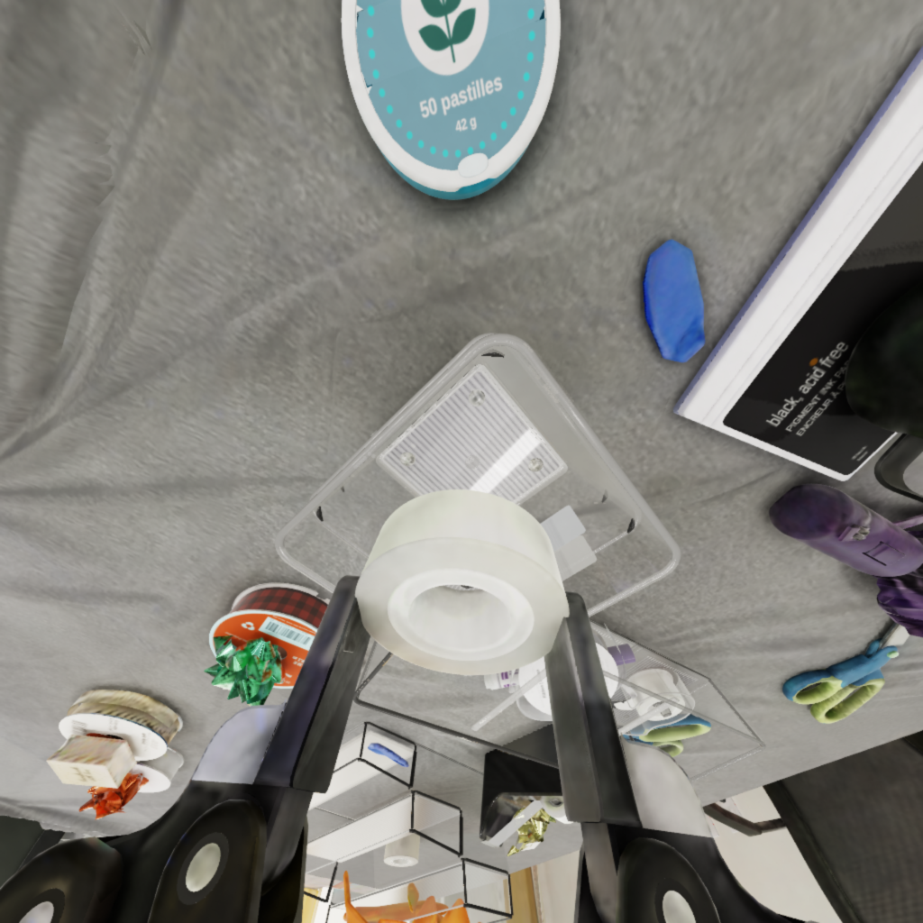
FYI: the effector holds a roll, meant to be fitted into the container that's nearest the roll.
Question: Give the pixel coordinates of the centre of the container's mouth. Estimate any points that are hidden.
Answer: (481, 556)

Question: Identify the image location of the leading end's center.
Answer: (463, 561)

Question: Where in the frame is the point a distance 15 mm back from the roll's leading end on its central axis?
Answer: (459, 606)

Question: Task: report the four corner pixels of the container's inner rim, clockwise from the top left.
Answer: (270, 548), (504, 328), (683, 563), (468, 678)

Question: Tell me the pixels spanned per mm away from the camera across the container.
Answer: 2.3

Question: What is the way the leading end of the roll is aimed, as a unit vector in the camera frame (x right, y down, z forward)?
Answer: [0.07, -0.48, 0.87]

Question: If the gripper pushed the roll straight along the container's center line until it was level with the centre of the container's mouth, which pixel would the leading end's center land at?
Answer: (463, 549)

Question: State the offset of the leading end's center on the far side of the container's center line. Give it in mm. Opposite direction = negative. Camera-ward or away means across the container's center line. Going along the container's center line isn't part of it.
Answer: -3.3

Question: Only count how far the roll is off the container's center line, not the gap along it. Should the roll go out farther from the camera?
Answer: Yes

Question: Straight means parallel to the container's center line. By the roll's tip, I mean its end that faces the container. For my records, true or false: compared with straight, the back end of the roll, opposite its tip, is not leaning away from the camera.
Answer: False

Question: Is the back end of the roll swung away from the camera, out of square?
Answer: Yes

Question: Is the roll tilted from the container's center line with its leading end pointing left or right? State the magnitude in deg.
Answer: Right, 4.6°
